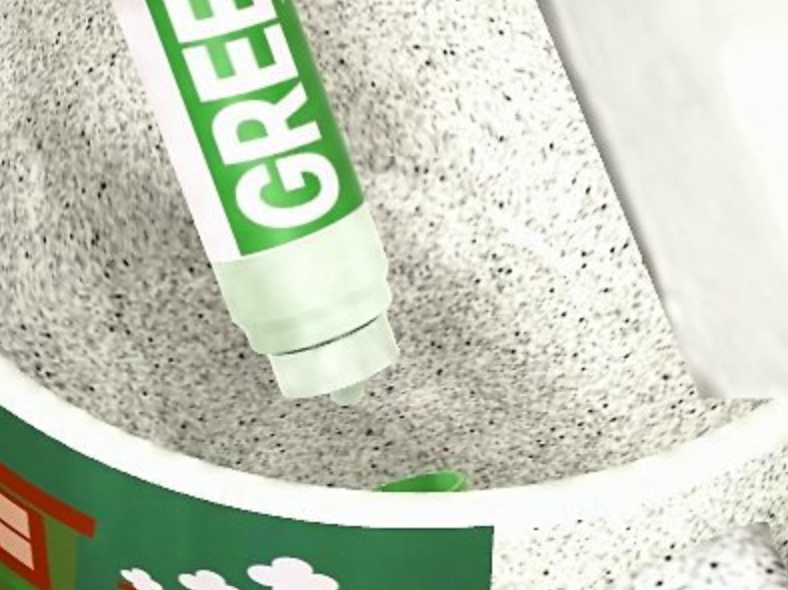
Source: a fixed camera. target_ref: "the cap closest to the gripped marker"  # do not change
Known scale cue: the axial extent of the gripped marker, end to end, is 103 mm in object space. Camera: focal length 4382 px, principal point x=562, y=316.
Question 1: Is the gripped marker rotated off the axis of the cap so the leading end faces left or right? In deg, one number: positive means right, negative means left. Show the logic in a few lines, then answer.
Leading end at x=352, y=404
30 mm back along its center line: x=257, y=147
If it were straight, that would be at x=269, y=141
The difference has a component of 13.6 px left
At about 9.41 px/mm, that's 13.6 / 9.41 = 1.4 mm
Its rear end leans asin(1.4 / 30) = 3° that way, so its leading end points right
Final answer: 3

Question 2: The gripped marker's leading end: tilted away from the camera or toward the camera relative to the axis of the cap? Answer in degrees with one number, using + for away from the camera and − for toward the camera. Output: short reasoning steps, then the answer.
If it were straight, the gripped marker would be seen about 78° from end-on
It's seen about 76° from end-on
Its rear end leans 78 - 76 = 2° toward the camera, so its leading end points away from the camera
Final answer: 2

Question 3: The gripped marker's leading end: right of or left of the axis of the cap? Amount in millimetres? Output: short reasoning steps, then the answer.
Leading end at x=352, y=404, cap at x=396, y=497
Gap along the axis ≈ 11.6 mm
Pushed straight in, it lands at x=384, y=503
Its miss has a component of 13.5 px left
Scale that way ≈ 9.22 px/mm
Offset = 13.5 / 9.22 = 1.5 mm
Final answer: left, 1.5 mm

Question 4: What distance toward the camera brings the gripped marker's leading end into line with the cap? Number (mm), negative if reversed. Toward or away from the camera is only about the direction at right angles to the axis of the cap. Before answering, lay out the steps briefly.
Leading end at x=352, y=404, cap at x=396, y=497
Gap along the axis ≈ 11.6 mm
Pushed straight in, it lands at x=384, y=503
Its miss has a component of 2.6 px toward the camera
Scale that way ≈ 2.12 px/mm
Offset = 2.6 / 2.12 = 1.2 mm
Final answer: -1.2
